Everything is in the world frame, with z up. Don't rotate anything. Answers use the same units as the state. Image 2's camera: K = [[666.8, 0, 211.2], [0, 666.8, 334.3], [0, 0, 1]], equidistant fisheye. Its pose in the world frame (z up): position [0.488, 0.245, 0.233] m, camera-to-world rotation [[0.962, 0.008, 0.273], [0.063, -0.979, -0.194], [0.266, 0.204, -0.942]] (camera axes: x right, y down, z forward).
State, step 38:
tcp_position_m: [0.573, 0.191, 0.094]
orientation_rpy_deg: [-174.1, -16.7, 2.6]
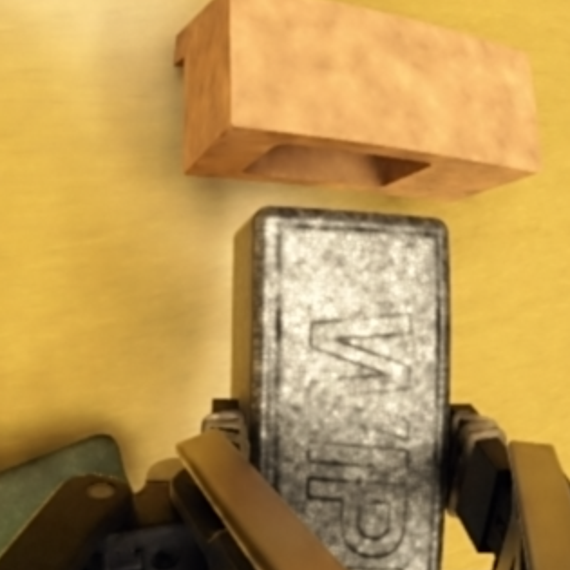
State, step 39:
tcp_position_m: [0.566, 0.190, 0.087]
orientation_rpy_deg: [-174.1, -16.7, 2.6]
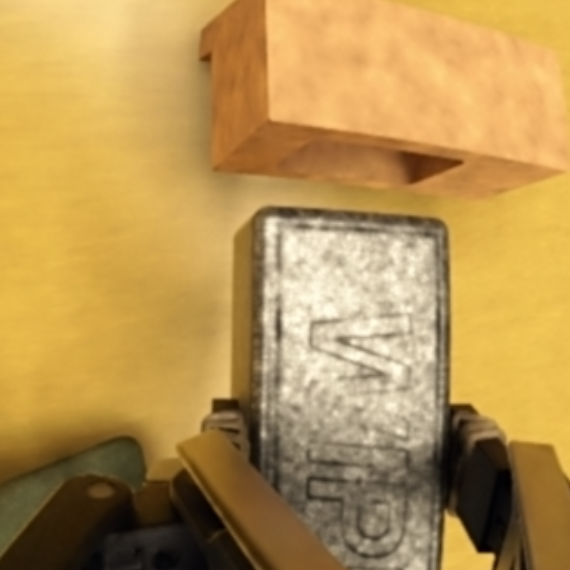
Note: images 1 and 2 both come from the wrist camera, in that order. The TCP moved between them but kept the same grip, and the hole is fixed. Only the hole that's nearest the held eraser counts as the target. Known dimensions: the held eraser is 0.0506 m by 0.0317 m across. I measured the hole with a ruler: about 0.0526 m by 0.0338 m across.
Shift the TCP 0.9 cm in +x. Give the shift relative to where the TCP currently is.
[0.009, 0.000, 0.000]
